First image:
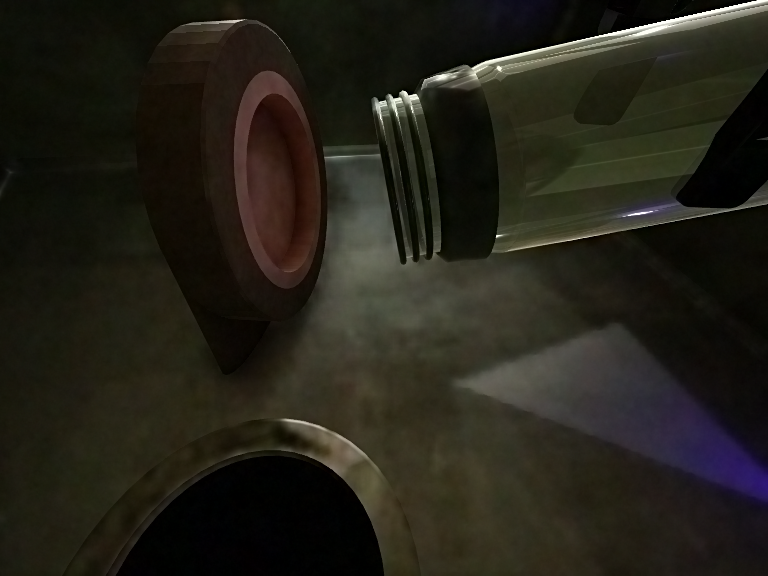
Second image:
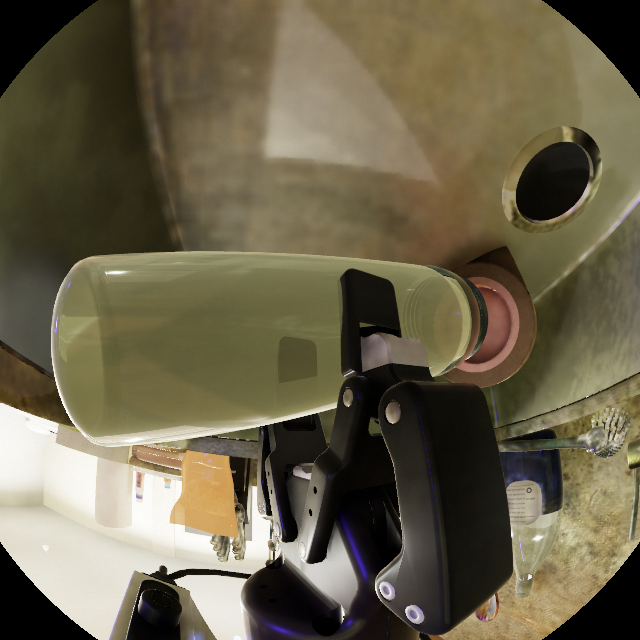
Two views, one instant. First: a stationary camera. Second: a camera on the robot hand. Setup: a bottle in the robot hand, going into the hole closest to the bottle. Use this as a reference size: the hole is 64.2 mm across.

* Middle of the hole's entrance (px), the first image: (290, 189)
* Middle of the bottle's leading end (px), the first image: (386, 187)
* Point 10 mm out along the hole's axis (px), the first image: (315, 189)
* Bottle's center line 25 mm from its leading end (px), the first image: (449, 174)
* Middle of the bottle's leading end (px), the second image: (449, 318)
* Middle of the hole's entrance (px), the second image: (474, 323)
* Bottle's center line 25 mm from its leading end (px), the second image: (429, 320)
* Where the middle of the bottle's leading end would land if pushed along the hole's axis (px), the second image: (467, 323)
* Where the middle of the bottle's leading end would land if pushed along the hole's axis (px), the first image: (296, 187)

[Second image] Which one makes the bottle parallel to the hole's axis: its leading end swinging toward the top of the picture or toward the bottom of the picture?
Down

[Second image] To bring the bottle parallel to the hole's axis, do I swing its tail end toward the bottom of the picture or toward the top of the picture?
Up

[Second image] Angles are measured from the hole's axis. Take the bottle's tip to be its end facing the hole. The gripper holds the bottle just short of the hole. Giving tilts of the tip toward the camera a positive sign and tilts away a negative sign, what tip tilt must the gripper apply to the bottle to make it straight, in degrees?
-5°

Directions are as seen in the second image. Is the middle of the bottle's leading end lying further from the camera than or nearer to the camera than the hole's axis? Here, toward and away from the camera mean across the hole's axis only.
Further

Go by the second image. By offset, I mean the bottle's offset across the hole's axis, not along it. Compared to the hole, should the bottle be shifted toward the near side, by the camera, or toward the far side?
Toward the near side, 6 mm.

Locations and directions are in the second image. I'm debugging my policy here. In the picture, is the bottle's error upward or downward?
Downward

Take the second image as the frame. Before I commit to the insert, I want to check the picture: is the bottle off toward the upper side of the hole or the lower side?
It's off toward the lower side in the picture.

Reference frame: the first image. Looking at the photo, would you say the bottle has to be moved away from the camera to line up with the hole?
No
